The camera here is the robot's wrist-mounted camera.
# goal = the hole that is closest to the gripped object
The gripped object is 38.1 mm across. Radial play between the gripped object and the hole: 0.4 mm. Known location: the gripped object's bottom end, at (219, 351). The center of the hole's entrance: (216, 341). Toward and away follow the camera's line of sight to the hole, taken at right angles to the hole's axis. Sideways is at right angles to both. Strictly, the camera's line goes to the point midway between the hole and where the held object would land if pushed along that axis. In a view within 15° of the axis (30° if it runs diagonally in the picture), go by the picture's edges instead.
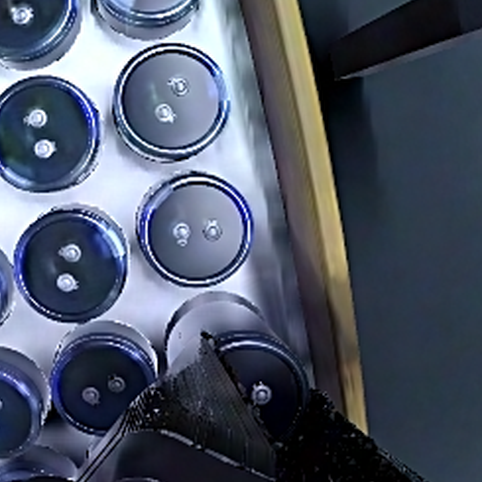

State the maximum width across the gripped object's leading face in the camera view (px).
104 px
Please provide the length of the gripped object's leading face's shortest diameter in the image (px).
97 px
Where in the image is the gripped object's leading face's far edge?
(240, 393)
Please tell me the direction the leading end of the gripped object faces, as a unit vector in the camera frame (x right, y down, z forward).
[-0.14, -0.03, 0.99]
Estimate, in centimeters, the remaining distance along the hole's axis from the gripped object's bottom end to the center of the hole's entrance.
0.9 cm
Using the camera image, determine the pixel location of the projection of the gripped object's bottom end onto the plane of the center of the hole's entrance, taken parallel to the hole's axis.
(215, 343)
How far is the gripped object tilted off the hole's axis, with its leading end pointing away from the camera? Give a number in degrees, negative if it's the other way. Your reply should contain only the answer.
4
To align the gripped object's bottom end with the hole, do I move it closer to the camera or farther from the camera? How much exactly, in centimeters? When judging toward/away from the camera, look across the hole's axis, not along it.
0.0 cm
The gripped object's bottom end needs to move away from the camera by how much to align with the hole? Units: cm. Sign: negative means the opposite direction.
0.0
